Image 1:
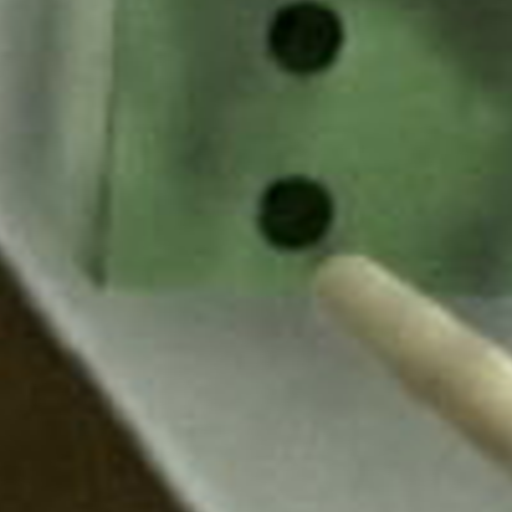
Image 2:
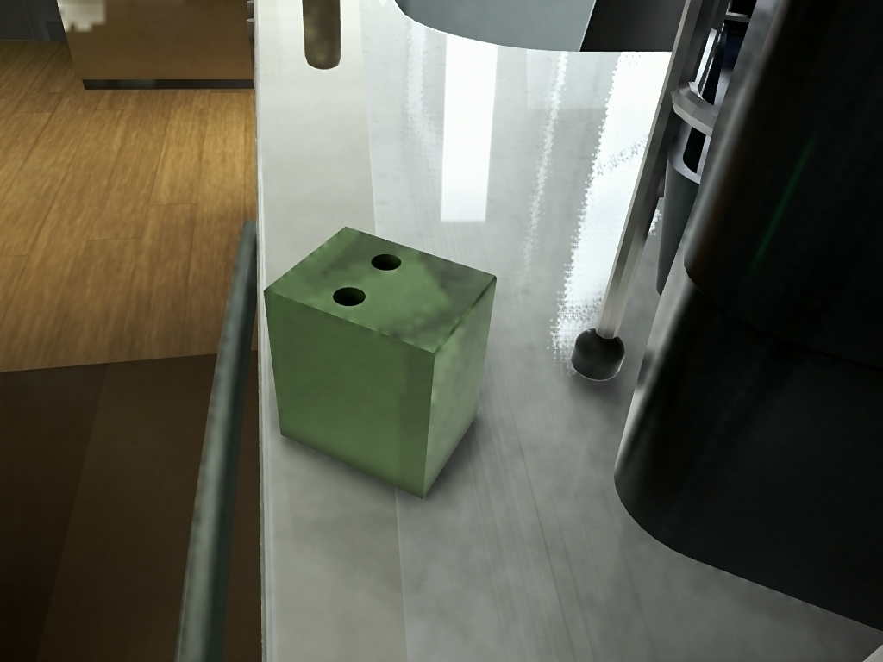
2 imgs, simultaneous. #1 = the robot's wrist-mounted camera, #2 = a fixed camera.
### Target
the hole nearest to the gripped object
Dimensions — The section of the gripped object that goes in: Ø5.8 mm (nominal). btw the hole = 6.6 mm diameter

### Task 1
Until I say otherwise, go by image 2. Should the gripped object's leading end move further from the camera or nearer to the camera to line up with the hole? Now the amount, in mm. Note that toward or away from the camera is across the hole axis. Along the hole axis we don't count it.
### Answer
nearer, 2 mm
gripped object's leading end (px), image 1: (344, 290)
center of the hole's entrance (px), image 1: (294, 213)
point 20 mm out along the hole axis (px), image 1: (335, 243)
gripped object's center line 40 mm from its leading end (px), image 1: (459, 373)
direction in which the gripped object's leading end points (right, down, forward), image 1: [-0.34, -0.03, 0.94]
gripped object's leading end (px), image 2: (323, 66)
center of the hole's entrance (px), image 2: (349, 296)
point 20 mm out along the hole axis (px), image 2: (347, 210)
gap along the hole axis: 46 mm
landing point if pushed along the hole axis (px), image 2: (332, 291)
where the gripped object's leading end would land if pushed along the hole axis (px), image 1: (249, 215)
